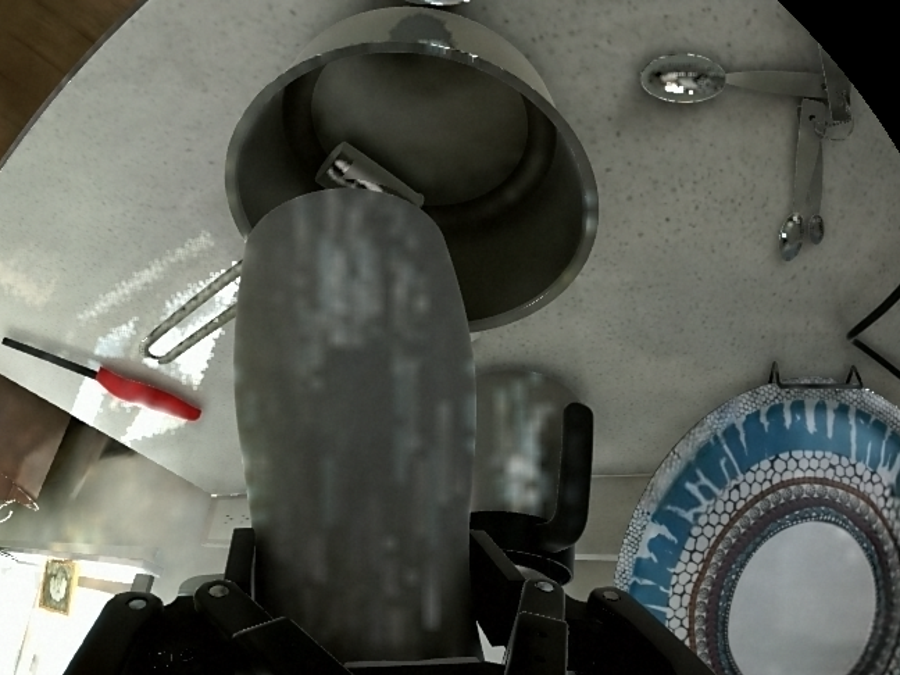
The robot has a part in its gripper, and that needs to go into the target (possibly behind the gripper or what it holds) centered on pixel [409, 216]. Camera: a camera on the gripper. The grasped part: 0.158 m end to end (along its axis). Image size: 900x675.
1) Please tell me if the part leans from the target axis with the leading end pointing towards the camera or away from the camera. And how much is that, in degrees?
Towards, 8°
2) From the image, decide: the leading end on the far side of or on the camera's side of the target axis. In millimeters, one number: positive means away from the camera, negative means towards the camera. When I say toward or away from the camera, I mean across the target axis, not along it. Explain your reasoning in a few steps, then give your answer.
Leading end at (345,254), target at (409,216)
Gap along the axis ≈ 40.3 mm
Pushed straight in, it lands at (358,199)
Its miss has a component of 6.5 px towards the camera
Scale that way ≈ 1.68 px/mm
Offset = 6.5 / 1.68 = 3.9 mm
So: -3.9
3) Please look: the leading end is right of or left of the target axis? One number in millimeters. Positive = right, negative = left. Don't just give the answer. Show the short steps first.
Leading end at (345,254), target at (409,216)
Gap along the axis ≈ 40.3 mm
Pushed straight in, it lands at (358,199)
Its miss has a component of 52.8 px left
Scale that way ≈ 2.25 px/mm
Offset = 52.8 / 2.25 = 23.5 mm
So: -23.5
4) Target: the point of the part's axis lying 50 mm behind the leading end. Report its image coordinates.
(353,361)
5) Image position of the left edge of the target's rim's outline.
(232,189)
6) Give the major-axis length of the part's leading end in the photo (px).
195 px
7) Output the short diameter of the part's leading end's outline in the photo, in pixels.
121 px
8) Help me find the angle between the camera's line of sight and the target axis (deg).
37°
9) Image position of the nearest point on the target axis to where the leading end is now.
(401,273)
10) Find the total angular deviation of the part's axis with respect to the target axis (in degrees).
15°
